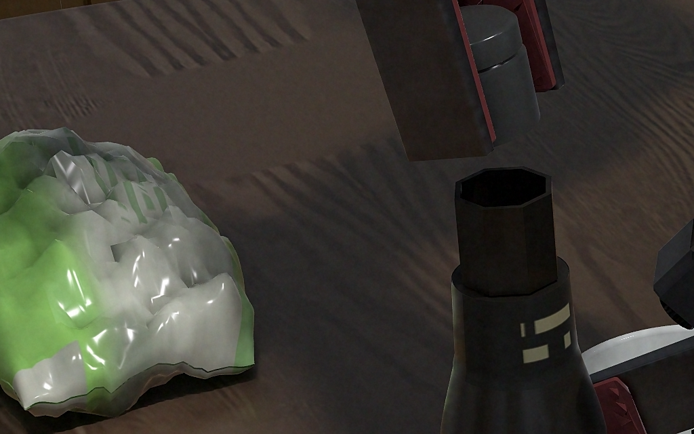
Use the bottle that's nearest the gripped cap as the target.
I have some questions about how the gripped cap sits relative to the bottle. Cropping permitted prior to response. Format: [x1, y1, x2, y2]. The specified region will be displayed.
[360, 90, 630, 360]
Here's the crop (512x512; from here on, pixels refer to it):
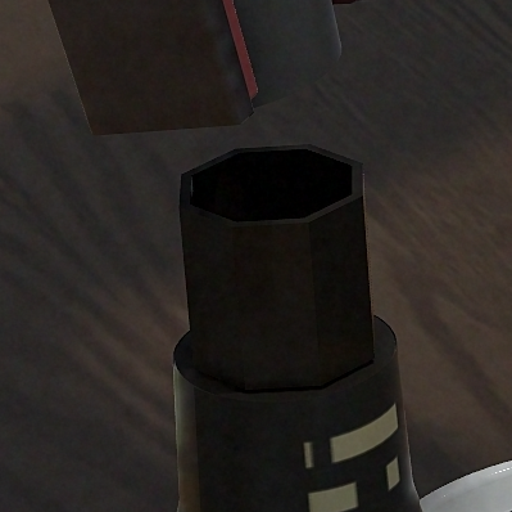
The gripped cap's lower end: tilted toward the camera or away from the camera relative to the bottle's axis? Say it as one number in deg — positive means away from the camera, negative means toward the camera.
-3
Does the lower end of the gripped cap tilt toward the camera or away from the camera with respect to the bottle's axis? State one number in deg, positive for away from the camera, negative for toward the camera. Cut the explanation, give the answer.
-3
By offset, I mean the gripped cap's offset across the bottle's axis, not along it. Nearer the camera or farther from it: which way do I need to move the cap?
Farther from it.
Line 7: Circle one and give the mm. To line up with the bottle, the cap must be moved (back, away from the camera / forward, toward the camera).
Back, away from the camera, 4 mm
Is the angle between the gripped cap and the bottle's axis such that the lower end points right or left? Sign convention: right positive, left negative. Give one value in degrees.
+7
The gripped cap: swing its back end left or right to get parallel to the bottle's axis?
Right
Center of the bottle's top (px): [270, 184]
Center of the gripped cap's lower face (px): [223, 72]
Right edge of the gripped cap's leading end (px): [341, 47]
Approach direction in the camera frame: [0.10, 0.90, 0.43]
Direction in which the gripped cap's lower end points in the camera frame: [0.22, 0.90, 0.36]
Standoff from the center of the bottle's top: 18 mm
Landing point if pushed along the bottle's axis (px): [234, 199]
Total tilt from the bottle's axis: 8 degrees
